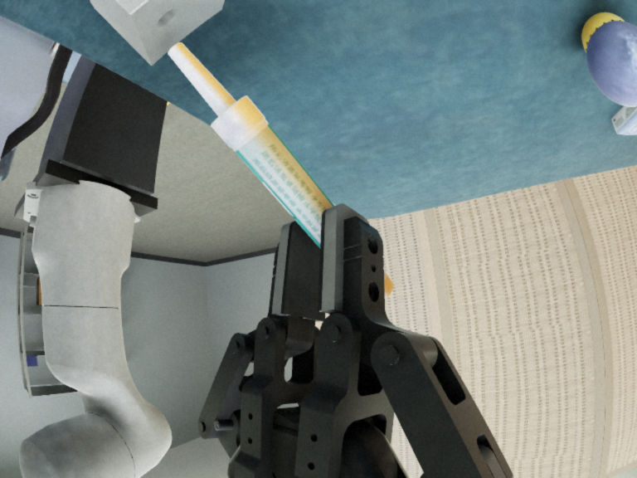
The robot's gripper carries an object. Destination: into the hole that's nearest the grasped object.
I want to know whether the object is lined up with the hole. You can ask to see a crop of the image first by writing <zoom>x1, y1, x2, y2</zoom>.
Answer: <zoom>100, 0, 250, 150</zoom>
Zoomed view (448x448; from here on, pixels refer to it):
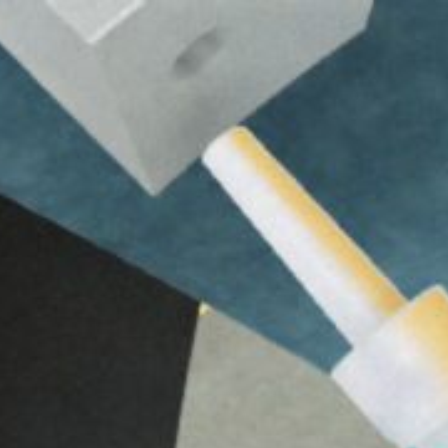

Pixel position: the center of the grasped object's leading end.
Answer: (223, 143)

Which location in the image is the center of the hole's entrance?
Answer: (198, 54)

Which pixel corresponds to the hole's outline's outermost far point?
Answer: (206, 63)

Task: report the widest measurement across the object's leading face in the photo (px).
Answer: 55 px

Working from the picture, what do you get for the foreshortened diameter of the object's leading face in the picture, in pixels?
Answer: 16 px

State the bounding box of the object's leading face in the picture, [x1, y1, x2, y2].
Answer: [201, 125, 244, 162]

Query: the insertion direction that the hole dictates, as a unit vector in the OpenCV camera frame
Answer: [-0.61, -0.62, -0.50]

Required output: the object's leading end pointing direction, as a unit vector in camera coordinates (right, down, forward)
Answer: [-0.58, -0.67, -0.46]

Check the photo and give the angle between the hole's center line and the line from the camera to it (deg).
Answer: 68 deg

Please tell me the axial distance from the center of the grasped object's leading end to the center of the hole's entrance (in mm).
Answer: 9.6 mm

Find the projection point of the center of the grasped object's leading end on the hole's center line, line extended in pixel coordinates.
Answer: (251, 106)

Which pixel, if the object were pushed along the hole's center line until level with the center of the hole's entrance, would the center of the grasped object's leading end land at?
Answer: (172, 92)

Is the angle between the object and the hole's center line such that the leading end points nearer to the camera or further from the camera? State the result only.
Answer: Further

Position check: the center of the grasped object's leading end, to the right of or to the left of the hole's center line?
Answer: Left

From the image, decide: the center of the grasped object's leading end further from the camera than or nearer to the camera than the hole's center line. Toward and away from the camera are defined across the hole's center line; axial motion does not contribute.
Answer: Further

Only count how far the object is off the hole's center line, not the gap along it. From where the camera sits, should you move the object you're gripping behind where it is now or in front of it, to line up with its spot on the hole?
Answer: In front

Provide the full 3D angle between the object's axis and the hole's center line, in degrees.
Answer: 4 deg
